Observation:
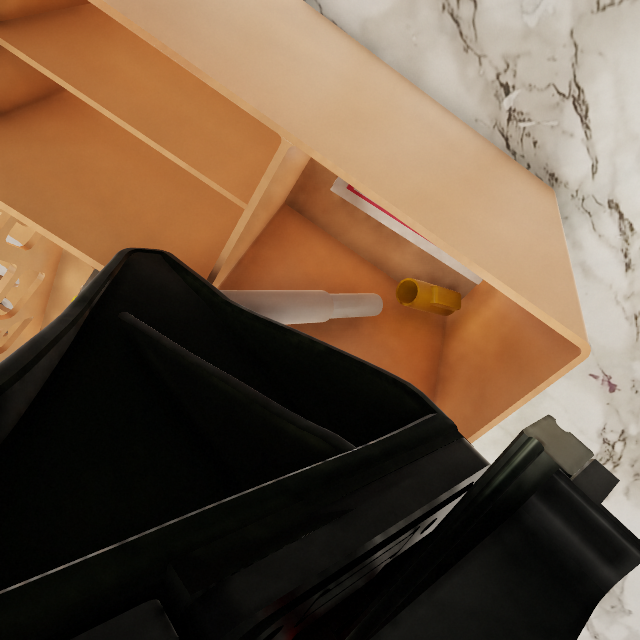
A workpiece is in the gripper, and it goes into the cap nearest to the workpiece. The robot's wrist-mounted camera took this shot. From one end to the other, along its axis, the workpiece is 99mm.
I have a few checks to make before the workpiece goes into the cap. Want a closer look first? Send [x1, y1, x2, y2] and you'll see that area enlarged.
[280, 250, 420, 390]
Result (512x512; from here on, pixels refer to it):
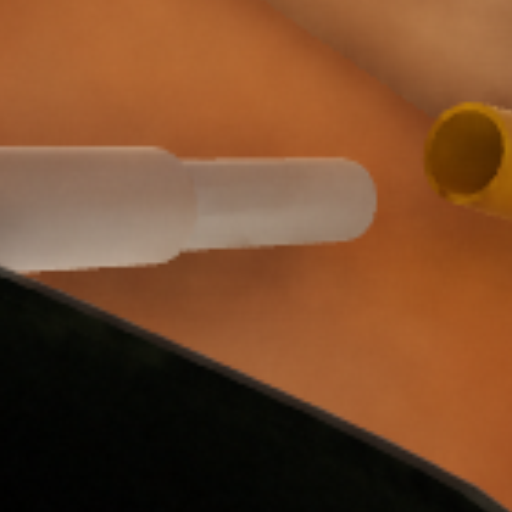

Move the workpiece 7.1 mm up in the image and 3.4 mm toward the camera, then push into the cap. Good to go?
Not yet. Swing the workpiece's rear end 9° up in the image, pivoting on its leading end. Then make that move, and slide it straight in.

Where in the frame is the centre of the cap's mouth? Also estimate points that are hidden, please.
(465, 153)

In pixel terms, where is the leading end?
(343, 200)

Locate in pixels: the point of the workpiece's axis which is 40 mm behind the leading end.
(30, 209)

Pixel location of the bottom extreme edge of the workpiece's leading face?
(336, 240)

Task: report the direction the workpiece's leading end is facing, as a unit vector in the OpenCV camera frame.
[0.68, -0.04, 0.74]

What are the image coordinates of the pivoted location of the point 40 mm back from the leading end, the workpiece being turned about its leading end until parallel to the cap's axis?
(40, 130)

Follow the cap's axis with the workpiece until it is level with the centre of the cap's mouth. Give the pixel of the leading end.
(418, 217)
